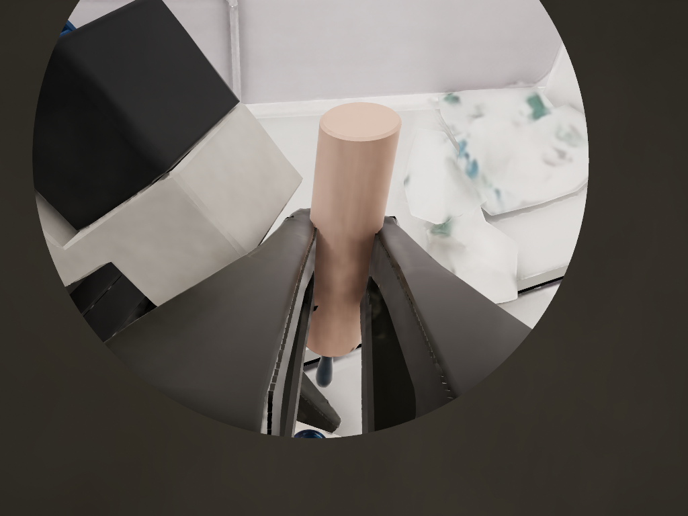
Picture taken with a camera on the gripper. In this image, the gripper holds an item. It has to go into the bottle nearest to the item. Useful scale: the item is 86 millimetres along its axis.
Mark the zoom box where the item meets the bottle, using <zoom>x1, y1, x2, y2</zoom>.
<zoom>200, 280, 430, 510</zoom>
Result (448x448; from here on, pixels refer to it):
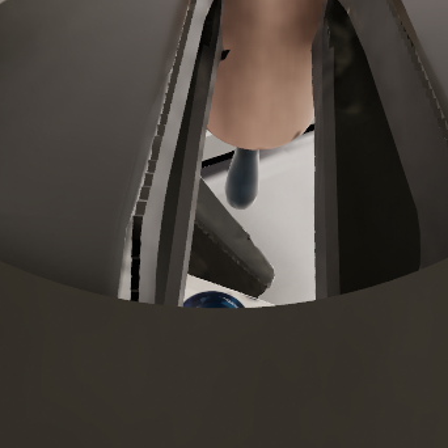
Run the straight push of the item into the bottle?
No. Tilt the item's tail end 6° further from the camera, pivoting on its leading end. Shift the item 1 mm to the left and 12 mm nearer to the camera. Then guide it straight in.
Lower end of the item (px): [240, 199]
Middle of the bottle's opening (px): [213, 323]
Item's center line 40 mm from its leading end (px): [265, 21]
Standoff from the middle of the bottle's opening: 12 mm
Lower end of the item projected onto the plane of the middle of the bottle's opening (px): [233, 248]
